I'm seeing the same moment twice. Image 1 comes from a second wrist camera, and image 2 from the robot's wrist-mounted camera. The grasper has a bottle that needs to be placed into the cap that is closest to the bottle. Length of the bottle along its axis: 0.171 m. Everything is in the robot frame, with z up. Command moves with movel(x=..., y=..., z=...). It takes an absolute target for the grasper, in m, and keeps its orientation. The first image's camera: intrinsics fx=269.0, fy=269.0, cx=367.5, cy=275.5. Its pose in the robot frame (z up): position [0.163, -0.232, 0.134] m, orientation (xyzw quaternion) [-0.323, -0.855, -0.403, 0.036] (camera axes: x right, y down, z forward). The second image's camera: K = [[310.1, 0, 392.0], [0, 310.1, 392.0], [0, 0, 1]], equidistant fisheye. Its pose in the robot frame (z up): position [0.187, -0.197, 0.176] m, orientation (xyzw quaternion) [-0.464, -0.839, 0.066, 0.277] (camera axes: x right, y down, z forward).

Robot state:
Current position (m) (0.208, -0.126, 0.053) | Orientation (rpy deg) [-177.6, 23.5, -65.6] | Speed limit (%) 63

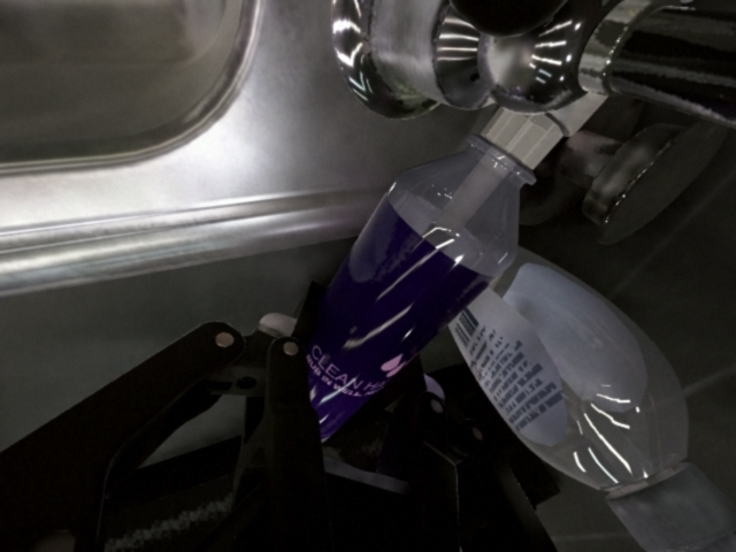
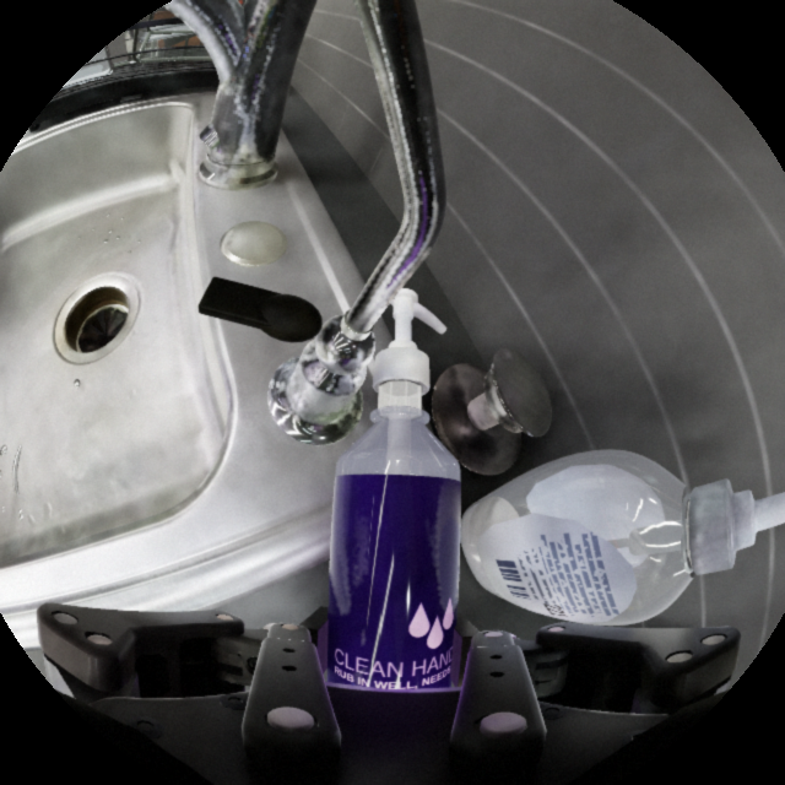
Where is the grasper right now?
(0.208, -0.126, 0.053)
